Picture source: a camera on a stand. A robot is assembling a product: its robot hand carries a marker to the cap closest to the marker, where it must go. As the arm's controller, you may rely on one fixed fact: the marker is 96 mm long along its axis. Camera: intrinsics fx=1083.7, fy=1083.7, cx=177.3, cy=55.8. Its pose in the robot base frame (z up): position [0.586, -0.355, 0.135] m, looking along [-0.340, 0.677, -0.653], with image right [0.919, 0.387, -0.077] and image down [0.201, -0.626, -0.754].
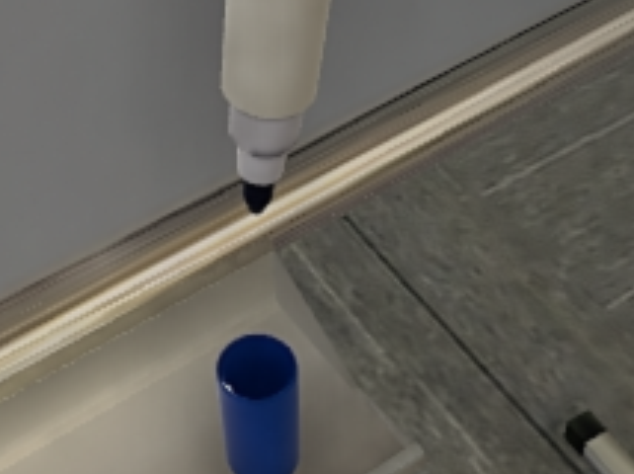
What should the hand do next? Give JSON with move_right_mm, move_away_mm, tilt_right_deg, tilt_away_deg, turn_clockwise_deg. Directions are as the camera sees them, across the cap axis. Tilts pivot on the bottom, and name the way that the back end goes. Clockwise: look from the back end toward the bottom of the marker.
{"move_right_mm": -0.9, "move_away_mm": -10.0, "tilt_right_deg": -6, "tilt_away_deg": -2, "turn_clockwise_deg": 0}

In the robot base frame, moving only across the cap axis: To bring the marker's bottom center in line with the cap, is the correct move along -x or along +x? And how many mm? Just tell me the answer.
3 mm +x

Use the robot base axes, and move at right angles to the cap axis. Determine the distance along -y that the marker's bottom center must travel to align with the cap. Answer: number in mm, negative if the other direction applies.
10

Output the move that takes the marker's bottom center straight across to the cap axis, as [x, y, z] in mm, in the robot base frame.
[3.0, -9.6, 0.0]

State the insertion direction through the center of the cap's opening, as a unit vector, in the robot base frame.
[0.00, 0.00, -1.00]

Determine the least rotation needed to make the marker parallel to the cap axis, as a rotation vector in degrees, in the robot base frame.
[4, -5, 0]
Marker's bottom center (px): (255, 211)
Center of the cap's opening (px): (256, 367)
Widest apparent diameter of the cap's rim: 69 px
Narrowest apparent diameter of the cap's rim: 60 px
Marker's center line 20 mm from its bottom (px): (268, 89)
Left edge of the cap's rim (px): (221, 368)
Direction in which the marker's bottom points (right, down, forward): [-0.03, 0.78, 0.63]
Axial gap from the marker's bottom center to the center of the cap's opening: 19 mm
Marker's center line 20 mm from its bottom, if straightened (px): (250, 94)
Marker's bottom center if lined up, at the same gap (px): (251, 276)
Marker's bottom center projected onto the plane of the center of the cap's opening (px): (260, 302)
